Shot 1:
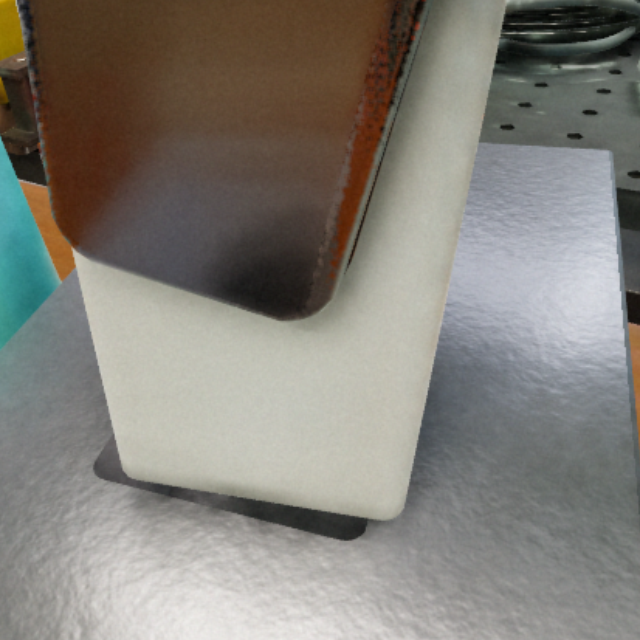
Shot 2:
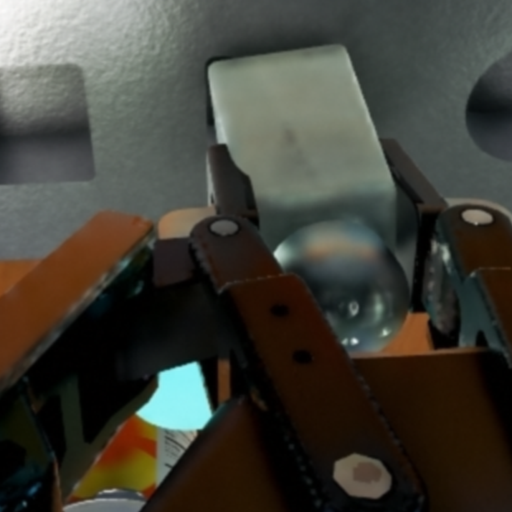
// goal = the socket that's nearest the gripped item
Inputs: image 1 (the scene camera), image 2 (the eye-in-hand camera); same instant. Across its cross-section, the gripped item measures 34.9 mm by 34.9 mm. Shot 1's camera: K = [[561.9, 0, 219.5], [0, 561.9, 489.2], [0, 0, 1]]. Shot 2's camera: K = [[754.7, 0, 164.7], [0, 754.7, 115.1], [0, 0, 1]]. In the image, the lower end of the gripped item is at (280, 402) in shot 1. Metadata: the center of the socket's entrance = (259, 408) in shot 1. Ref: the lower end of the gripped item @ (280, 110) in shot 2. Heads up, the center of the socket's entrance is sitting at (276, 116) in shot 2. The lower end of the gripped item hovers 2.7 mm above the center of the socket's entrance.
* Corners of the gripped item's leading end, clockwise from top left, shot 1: (195, 313), (418, 334), (400, 528), (118, 481)
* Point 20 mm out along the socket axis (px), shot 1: (255, 283)
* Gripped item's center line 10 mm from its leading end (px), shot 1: (280, 344)
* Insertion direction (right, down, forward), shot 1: [0.08, 0.61, 0.79]
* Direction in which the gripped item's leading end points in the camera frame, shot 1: [0.08, 0.59, 0.80]
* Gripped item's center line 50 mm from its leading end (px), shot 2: (317, 231)
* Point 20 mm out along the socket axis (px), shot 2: (286, 157)
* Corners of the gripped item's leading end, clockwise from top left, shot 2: (206, 60), (345, 40), (349, 156), (221, 173)
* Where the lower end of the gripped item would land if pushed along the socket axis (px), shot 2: (279, 105)
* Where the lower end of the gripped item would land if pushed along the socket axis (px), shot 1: (280, 416)
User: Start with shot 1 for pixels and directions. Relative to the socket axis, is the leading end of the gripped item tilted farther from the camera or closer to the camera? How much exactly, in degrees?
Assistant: Farther, 1°
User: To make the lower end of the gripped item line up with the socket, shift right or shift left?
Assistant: Left
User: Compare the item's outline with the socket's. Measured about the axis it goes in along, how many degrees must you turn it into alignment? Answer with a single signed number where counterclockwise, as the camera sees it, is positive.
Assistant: -5 degrees
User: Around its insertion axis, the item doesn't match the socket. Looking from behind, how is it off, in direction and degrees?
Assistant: Counter-clockwise by 5°
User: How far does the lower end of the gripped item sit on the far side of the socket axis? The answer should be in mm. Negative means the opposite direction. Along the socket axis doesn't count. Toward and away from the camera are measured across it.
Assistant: -1.7
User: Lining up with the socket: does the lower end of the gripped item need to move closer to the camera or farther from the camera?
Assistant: Farther
